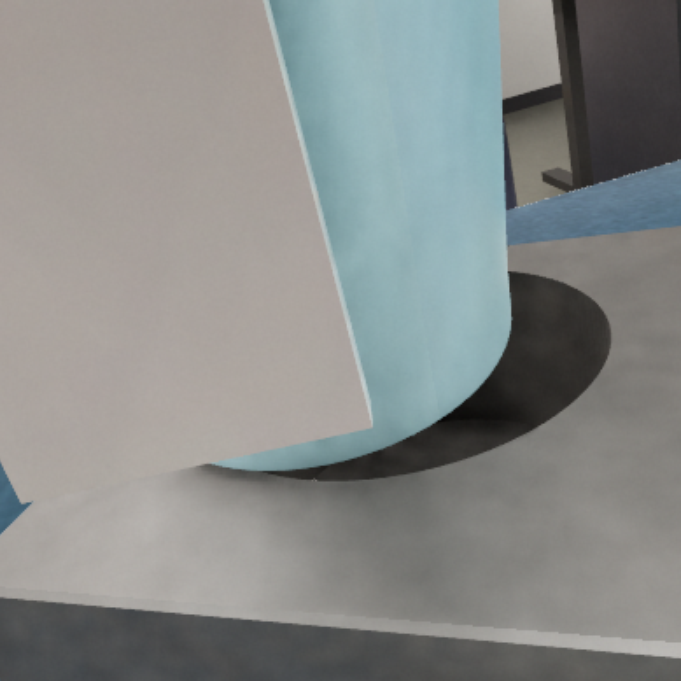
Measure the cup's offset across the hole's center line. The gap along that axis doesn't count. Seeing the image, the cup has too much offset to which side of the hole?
The left
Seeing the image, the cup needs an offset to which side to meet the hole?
The right
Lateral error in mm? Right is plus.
-12 mm
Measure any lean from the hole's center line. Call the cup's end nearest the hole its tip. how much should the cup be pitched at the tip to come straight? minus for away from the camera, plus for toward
+9°
